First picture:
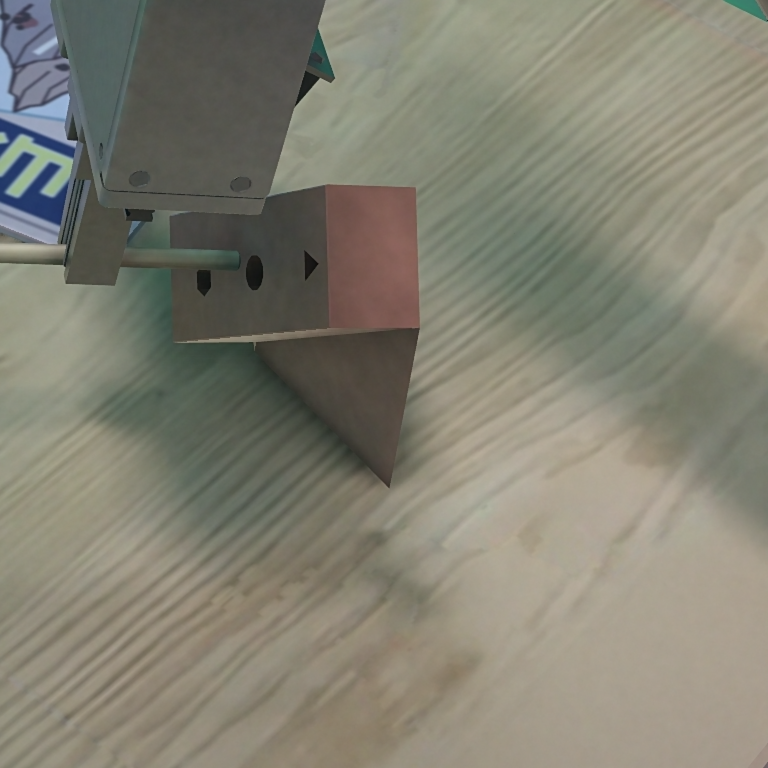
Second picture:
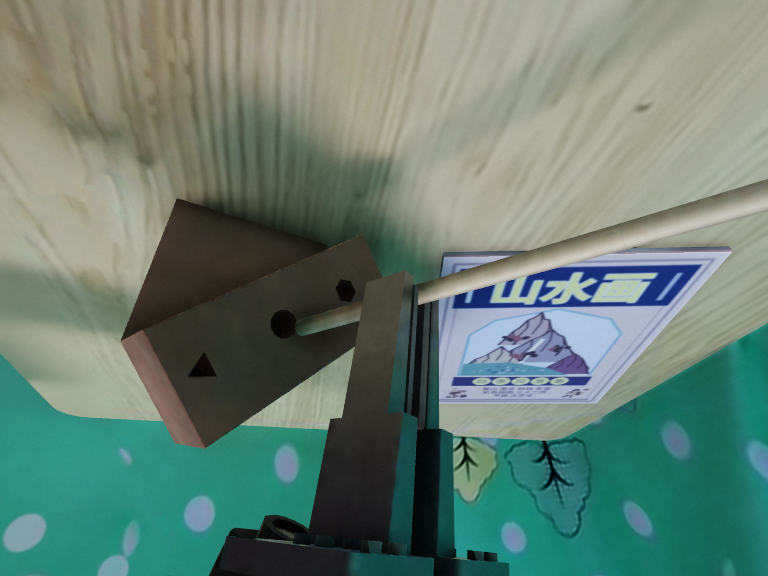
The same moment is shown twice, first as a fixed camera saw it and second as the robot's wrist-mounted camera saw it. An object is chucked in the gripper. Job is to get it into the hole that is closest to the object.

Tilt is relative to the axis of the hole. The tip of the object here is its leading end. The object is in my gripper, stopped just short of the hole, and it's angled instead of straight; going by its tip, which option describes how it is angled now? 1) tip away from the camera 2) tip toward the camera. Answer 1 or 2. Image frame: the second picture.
2
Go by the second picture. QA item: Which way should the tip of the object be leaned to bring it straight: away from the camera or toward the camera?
The tip should be leaned 13° away from the camera.
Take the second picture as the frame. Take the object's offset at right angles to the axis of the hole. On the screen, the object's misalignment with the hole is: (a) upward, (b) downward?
(b) downward
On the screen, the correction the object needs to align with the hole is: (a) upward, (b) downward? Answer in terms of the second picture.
(a) upward
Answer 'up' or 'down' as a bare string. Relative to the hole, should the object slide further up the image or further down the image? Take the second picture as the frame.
up
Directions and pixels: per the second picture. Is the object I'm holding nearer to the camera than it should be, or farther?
It's farther than it should be.
